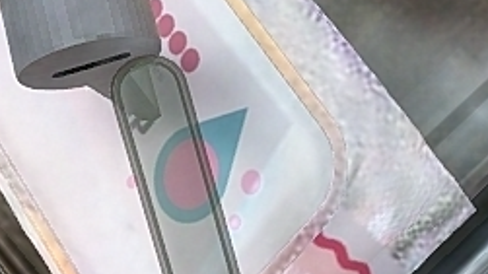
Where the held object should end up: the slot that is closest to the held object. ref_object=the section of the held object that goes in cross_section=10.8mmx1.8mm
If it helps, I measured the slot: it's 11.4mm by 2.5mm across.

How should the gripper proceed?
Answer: Tilt the held object's tail end 10.3 degrees toward the camera, pivoting on its leading end. Roll it 14.9 degrees counterclockwise, as seen from its tail end. Move the held object 7 mm left and 1 mm away from the camera. Then guide it straight in.
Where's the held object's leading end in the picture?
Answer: (139, 56)
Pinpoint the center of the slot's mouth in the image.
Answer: (91, 65)
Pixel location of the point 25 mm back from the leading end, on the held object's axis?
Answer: (188, 229)
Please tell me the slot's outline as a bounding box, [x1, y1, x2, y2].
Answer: [49, 51, 132, 78]
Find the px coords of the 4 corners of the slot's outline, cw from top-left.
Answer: (49, 75), (128, 51), (132, 56), (55, 78)
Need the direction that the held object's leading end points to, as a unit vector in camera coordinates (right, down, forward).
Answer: [-0.27, -0.96, -0.01]
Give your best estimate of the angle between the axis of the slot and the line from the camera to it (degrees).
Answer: 73.0 degrees
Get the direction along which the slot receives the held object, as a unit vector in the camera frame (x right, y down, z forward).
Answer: [-0.26, -0.95, 0.17]
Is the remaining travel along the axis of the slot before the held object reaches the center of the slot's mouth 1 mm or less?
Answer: yes
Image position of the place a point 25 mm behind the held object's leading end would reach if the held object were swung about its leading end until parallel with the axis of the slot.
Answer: (186, 233)
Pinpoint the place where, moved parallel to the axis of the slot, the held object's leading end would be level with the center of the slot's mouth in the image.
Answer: (138, 52)
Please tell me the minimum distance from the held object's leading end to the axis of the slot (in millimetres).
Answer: 7 mm
